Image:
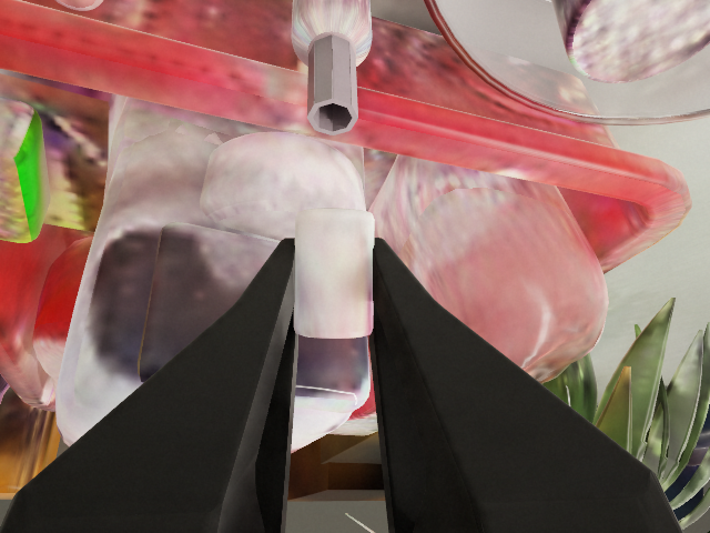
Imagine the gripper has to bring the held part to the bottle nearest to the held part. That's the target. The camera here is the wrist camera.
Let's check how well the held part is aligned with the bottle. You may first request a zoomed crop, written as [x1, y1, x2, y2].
[140, 0, 520, 380]
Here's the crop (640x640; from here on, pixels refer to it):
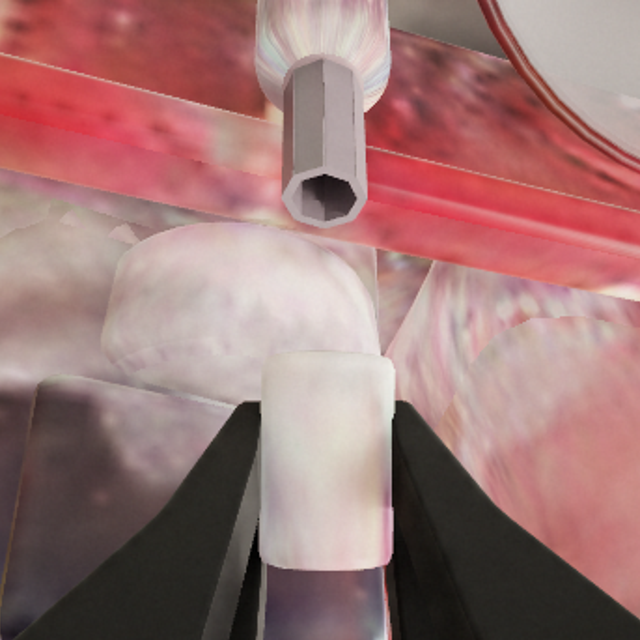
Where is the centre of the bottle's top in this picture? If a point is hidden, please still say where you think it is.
(324, 198)
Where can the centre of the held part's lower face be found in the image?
(328, 358)
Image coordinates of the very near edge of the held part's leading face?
(327, 348)
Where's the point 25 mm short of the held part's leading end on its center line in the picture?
(325, 556)
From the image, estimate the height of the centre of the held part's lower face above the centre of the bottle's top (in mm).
31.9 mm
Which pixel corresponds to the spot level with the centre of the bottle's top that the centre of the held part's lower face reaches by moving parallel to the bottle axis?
(326, 173)
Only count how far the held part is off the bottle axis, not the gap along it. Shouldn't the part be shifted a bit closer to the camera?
No
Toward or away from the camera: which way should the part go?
Away from the camera
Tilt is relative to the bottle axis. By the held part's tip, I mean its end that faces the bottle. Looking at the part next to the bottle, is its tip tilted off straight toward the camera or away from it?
Its tip is tilted off toward the camera.
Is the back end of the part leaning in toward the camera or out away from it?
away
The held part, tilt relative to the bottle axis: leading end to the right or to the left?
Right
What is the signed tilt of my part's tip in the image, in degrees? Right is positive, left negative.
2°
